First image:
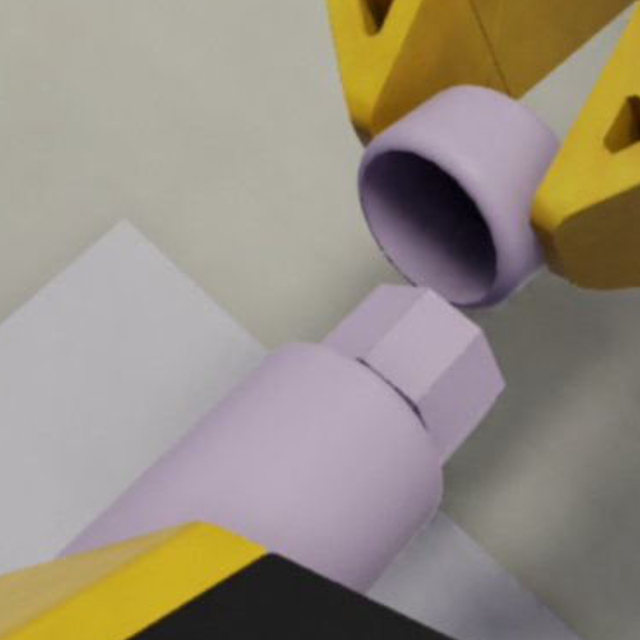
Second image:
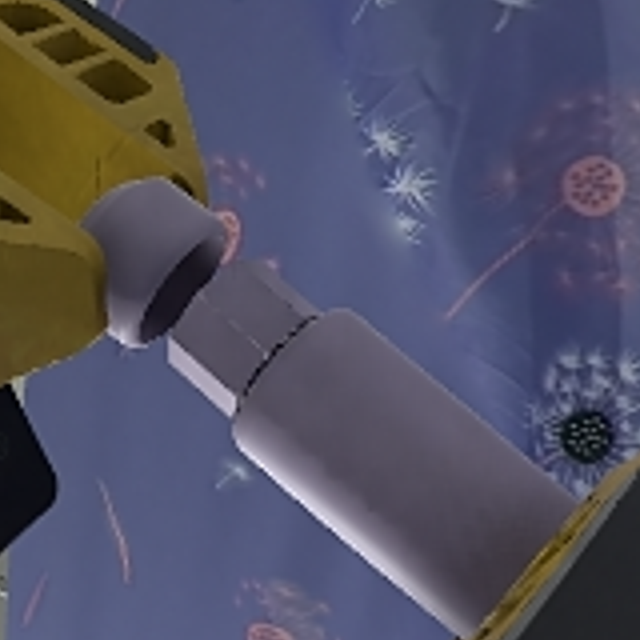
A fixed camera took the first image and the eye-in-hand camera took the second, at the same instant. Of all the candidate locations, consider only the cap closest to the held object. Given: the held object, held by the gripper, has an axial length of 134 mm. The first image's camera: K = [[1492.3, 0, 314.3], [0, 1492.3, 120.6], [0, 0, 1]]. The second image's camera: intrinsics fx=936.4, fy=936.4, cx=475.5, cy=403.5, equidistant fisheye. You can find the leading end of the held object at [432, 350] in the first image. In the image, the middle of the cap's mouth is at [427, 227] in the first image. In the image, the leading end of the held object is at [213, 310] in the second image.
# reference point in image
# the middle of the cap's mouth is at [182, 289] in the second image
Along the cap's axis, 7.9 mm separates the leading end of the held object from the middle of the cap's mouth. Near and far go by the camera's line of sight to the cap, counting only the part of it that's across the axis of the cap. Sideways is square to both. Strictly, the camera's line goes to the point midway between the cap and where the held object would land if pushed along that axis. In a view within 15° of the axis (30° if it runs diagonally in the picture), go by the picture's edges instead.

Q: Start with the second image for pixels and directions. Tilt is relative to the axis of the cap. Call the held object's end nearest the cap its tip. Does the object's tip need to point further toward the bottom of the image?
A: Yes

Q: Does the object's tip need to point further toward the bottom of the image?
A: Yes

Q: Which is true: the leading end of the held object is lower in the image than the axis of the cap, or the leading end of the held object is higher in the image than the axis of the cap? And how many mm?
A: 0.4 mm higher

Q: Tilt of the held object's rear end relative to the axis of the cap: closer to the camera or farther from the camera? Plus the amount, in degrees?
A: 5° closer

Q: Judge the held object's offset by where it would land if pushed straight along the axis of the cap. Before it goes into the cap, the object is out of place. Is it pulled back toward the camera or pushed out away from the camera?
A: Pulled back

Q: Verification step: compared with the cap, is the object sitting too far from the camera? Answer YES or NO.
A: NO

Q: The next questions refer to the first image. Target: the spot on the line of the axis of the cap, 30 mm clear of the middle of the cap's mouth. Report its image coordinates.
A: [214, 391]

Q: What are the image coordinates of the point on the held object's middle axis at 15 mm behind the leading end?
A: [342, 446]

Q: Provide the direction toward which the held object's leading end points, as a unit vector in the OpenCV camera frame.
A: [0.61, -0.51, 0.61]

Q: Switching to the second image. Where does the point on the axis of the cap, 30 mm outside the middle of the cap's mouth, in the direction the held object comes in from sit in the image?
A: [355, 421]

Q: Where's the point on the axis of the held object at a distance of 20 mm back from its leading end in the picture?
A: [332, 413]

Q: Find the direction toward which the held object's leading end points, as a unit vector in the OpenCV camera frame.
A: [-0.77, -0.64, 0.06]

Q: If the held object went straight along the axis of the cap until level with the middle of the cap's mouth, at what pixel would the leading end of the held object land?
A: [166, 273]

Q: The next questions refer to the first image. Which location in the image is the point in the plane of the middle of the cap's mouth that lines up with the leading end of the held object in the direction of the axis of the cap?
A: [482, 308]

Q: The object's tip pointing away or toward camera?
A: away

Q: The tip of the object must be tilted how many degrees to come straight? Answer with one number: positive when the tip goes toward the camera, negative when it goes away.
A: +3°
